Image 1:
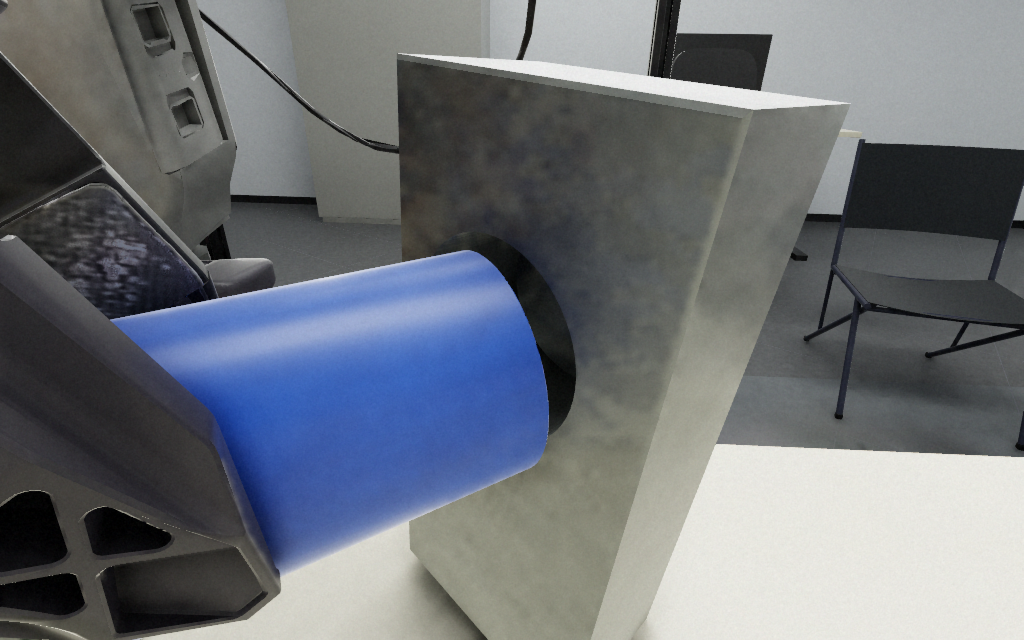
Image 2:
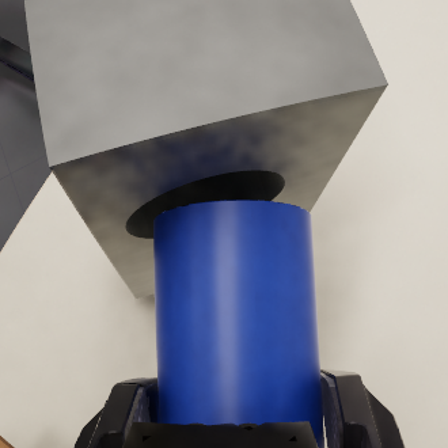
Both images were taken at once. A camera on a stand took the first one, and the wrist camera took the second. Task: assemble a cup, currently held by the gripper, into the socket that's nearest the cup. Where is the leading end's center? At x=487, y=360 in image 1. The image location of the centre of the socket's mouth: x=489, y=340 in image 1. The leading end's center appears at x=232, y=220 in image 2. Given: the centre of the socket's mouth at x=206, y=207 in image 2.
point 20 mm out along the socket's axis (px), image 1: x=421, y=371
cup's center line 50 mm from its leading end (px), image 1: x=241, y=437
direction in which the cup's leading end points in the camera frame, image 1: [0.87, -0.24, 0.44]
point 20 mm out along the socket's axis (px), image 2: x=224, y=266
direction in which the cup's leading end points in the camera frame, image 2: [-0.06, -0.98, 0.17]
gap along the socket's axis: 6.8 mm
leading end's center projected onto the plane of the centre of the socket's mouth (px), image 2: x=226, y=201
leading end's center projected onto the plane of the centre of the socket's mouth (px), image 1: x=508, y=350
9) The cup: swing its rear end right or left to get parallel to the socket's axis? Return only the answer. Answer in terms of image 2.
right
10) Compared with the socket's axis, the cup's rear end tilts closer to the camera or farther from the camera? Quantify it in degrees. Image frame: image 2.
farther, 2 deg
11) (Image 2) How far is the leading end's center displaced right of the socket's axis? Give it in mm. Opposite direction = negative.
6.8
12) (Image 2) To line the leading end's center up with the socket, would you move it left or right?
left
